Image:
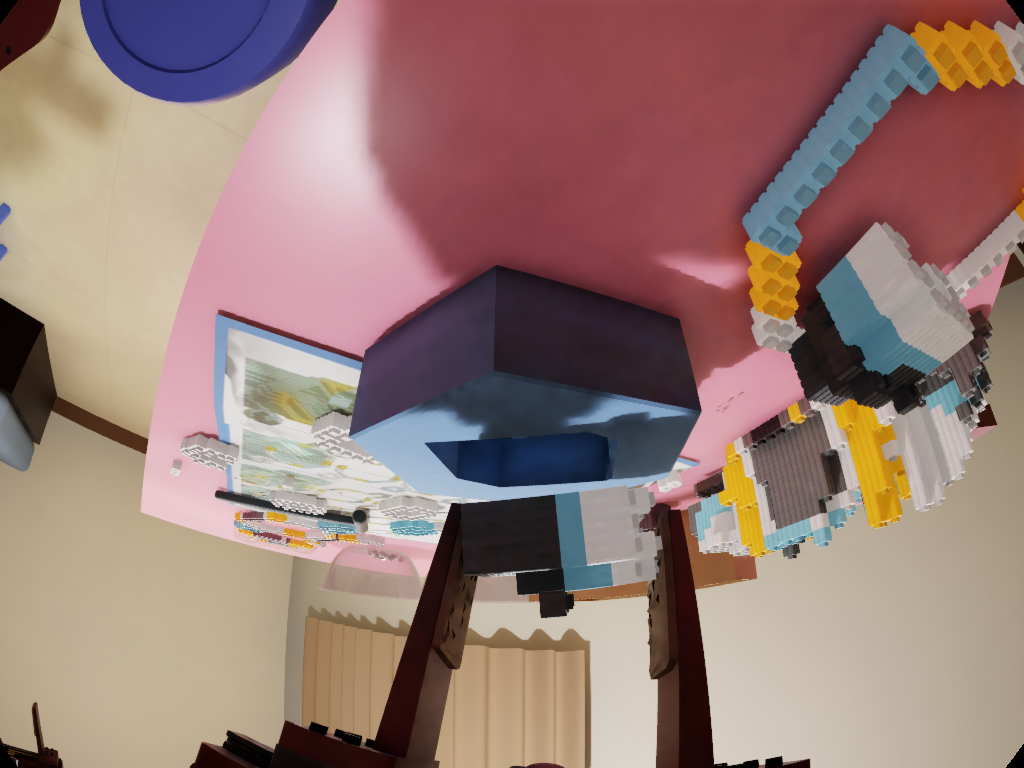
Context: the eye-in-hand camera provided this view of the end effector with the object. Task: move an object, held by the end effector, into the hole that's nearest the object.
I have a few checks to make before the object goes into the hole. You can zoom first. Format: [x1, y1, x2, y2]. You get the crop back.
[330, 278, 820, 768]
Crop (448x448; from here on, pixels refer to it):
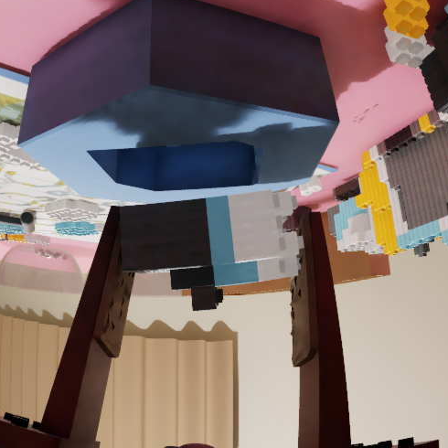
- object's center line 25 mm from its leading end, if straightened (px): (215, 291)
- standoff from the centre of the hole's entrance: 12 mm
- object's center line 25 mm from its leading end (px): (220, 291)
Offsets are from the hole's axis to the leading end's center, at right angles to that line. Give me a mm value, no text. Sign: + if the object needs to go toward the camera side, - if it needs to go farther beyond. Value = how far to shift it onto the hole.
2
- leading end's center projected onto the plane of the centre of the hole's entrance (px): (211, 172)
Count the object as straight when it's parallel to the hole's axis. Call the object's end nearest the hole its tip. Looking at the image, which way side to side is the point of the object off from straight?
Left
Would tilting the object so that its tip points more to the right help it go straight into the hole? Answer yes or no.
yes
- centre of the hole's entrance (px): (182, 171)
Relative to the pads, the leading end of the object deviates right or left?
left
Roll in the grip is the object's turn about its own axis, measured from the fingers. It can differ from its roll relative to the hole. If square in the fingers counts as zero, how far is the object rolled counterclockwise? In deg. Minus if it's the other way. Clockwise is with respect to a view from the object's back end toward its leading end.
1
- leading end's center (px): (212, 209)
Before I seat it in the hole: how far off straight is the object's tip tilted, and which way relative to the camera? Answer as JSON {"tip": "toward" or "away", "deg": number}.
{"tip": "toward", "deg": 3}
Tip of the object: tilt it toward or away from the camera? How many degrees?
Away, 3°
